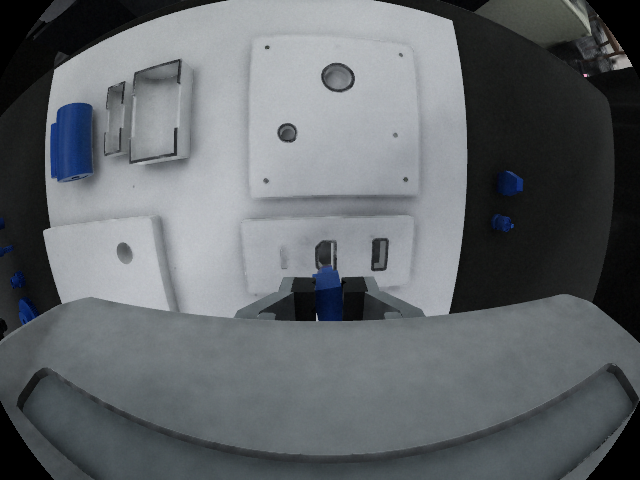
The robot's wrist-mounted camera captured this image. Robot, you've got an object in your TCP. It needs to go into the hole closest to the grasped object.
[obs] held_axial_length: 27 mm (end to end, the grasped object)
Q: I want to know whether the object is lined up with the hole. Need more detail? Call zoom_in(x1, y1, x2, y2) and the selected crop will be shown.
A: zoom_in(250, 200, 370, 320)
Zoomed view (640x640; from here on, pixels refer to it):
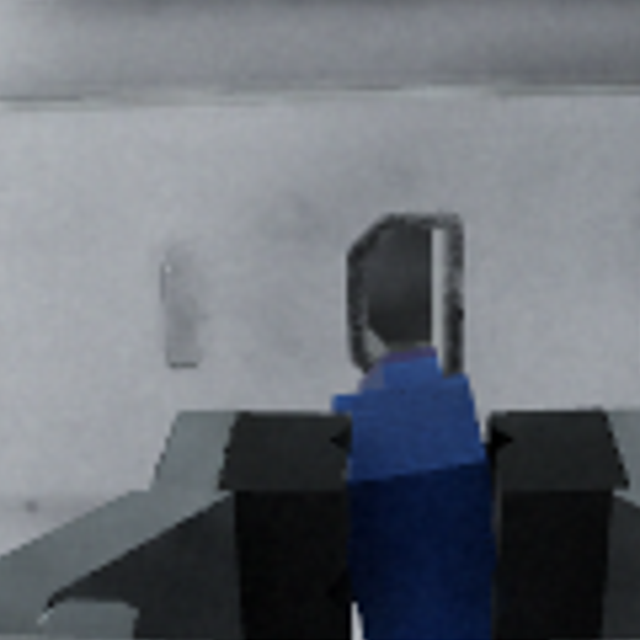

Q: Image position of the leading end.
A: (408,433)

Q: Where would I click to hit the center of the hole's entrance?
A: (405,304)

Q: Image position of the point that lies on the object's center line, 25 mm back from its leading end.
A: (433,565)

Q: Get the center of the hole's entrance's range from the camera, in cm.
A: 16.2 cm

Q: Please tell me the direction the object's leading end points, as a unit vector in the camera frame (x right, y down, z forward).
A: [-0.06, -0.29, 0.96]

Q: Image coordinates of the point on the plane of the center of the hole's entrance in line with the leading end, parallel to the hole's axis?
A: (377,321)

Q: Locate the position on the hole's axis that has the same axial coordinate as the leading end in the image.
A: (443,411)

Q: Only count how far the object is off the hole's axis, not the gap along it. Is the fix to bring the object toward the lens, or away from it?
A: Toward the lens, 1 mm.

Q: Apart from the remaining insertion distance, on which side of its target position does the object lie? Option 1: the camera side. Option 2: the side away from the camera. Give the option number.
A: 2

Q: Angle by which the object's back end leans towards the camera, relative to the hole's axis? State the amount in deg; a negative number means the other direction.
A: -1

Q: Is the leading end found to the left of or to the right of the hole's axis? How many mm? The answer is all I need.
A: Left, 4 mm

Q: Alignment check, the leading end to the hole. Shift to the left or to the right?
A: Right

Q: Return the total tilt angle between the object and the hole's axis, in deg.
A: 3 degrees
